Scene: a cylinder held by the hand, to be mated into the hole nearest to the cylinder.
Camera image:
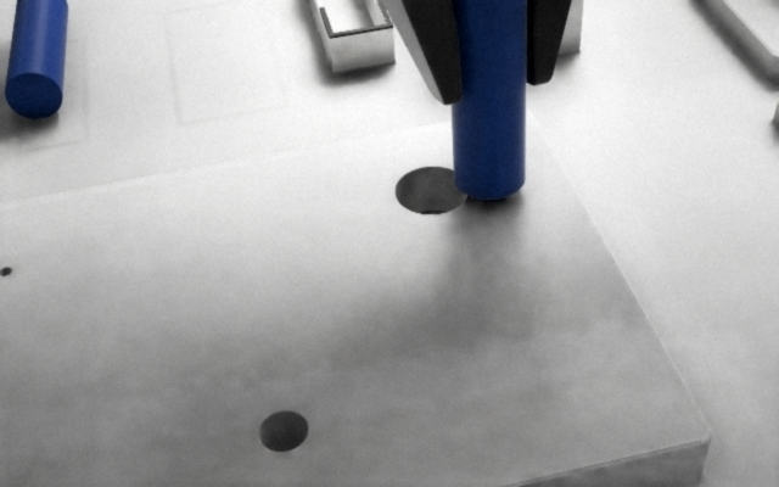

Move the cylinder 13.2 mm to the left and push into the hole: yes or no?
No. Swing the cylinder's upper end 4 degrees toward the viewer, pivoting on its lower end. Then make that move, and push it straight in.
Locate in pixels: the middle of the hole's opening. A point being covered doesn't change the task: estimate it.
[431, 189]
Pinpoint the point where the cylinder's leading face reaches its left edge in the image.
[454, 180]
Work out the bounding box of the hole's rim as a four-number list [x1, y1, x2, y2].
[395, 166, 468, 213]
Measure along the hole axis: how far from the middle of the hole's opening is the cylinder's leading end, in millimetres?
2.9 mm
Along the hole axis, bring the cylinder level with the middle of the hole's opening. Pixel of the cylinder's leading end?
[489, 189]
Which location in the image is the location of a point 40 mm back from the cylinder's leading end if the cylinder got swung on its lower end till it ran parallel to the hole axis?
[491, 26]
